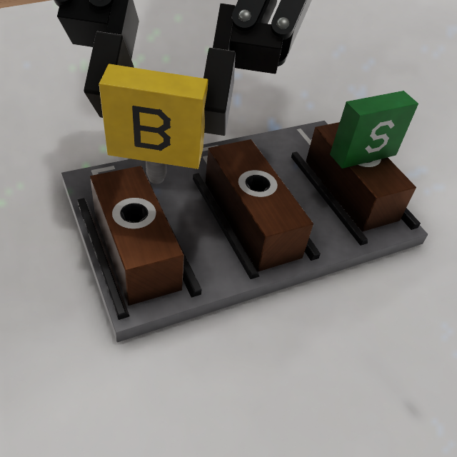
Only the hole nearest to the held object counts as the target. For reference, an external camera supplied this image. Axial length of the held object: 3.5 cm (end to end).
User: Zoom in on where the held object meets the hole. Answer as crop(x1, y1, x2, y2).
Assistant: crop(30, 80, 220, 270)
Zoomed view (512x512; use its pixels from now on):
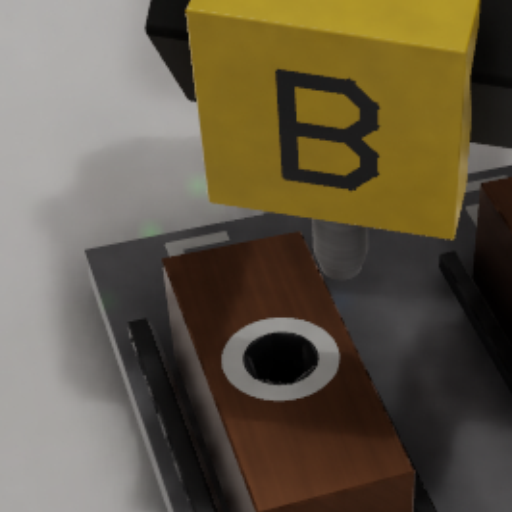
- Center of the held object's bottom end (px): x=341, y=267
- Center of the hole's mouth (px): x=280, y=357
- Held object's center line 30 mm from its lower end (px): x=336, y=46
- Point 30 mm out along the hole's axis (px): x=270, y=157
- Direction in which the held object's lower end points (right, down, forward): [-0.10, 0.63, 0.77]
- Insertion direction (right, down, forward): [-0.10, 0.68, 0.73]
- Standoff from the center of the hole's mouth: 15.3 mm
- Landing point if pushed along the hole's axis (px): x=341, y=361
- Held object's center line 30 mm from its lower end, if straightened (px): x=339, y=35
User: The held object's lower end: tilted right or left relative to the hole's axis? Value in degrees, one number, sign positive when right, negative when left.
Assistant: 1
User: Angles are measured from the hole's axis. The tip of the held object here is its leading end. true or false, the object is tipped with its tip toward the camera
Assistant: false
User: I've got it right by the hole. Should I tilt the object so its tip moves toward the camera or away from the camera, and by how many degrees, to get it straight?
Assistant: Tip toward the camera, 4°
